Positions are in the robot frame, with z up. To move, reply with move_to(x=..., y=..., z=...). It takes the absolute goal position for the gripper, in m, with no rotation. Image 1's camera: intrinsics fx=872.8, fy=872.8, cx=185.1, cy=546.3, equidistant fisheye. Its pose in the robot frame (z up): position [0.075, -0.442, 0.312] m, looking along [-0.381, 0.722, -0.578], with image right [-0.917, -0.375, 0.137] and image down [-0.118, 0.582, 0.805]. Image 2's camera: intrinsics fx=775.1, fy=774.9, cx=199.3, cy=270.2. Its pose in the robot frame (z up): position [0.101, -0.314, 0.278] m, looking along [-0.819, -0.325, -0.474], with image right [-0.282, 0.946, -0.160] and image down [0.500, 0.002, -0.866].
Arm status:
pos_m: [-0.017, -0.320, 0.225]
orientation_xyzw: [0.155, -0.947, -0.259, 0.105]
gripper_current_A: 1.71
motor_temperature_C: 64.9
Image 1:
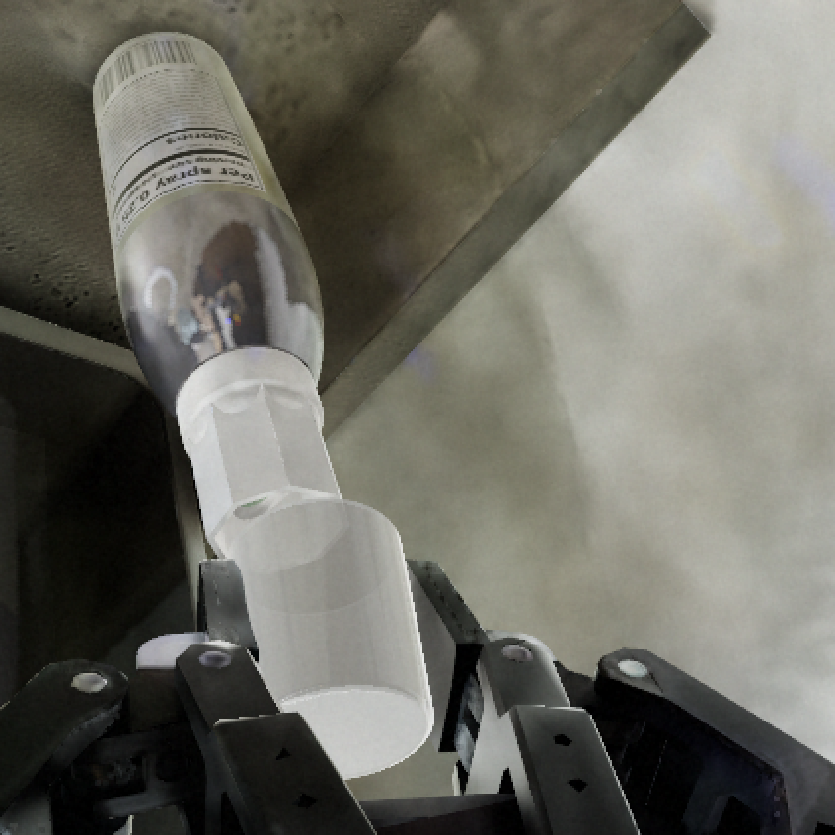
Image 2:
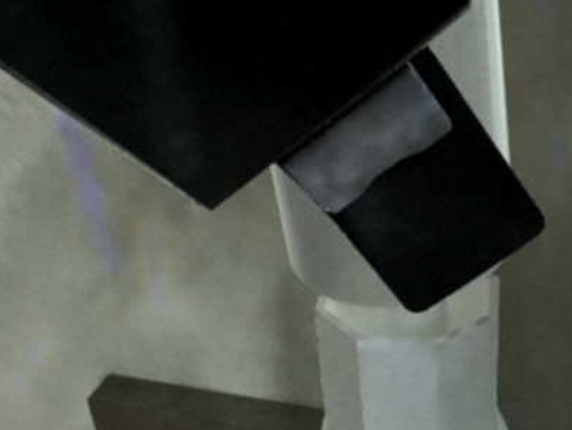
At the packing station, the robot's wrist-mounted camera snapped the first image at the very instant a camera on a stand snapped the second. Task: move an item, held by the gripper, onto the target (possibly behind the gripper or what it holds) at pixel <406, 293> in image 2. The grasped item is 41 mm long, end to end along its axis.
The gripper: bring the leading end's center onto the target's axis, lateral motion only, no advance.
move_to(x=-0.011, y=-0.318, z=0.225)
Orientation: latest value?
[0.155, -0.947, -0.259, 0.105]
